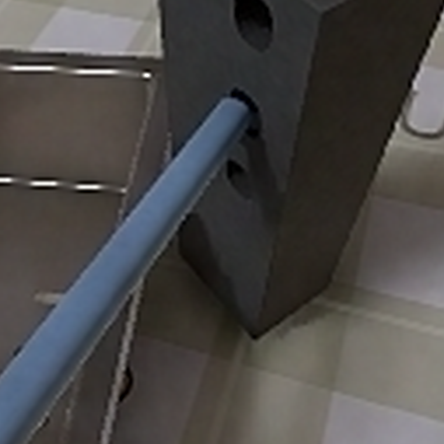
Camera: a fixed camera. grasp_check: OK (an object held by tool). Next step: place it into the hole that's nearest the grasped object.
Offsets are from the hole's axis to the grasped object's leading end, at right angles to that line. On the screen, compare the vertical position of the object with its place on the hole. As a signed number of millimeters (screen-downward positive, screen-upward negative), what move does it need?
+1.0 mm

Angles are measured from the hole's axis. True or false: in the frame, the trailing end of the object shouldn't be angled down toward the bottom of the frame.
True

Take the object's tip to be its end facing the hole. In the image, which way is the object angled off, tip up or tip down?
Tip up

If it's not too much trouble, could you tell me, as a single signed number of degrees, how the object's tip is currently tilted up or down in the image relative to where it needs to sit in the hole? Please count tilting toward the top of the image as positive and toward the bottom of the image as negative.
+17.3°

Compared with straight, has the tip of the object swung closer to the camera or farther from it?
farther

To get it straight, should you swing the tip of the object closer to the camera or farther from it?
closer
